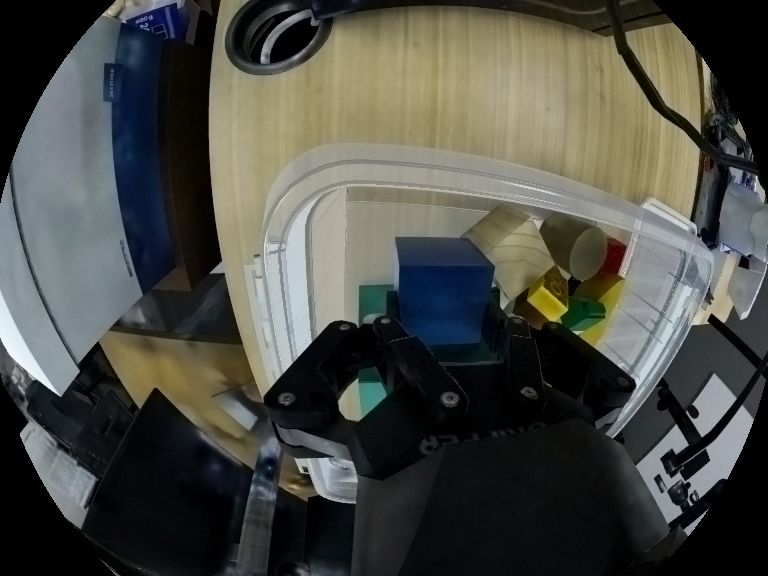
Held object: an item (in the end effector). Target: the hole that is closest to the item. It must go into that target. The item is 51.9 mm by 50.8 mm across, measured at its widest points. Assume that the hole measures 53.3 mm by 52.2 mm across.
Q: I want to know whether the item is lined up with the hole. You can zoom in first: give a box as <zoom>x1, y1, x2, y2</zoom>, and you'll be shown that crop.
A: <zoom>350, 190, 550, 390</zoom>
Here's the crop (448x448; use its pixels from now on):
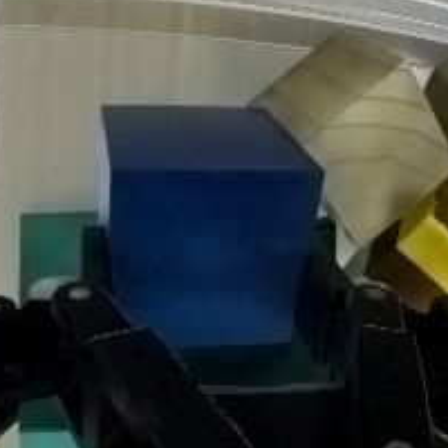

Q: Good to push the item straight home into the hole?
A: Not yet. Turn the item 3.8 deg anticlockwise, as seen from its tail end. Then guide it straight in.

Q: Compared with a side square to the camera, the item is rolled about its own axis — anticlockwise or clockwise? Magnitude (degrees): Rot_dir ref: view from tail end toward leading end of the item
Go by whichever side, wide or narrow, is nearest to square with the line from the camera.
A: anticlockwise, 12.9 deg

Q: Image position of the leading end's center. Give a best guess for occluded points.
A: x=185, y=294

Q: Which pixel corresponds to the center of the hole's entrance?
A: x=183, y=310

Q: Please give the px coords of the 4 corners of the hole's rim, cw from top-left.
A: x=90, y=270, x=239, y=262, x=291, y=355, x=108, y=371

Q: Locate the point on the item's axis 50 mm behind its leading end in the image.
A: x=201, y=139

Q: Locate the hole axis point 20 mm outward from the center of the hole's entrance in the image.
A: x=189, y=255

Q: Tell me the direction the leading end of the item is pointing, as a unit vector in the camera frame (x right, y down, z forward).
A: [0.00, 0.89, 0.46]

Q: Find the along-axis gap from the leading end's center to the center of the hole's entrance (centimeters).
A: 0.63 cm

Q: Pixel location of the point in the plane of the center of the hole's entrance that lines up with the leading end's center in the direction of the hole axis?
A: x=183, y=310

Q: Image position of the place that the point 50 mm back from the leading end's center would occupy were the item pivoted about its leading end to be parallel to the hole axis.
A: x=200, y=139

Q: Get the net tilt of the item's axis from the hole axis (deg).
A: 0.3 deg
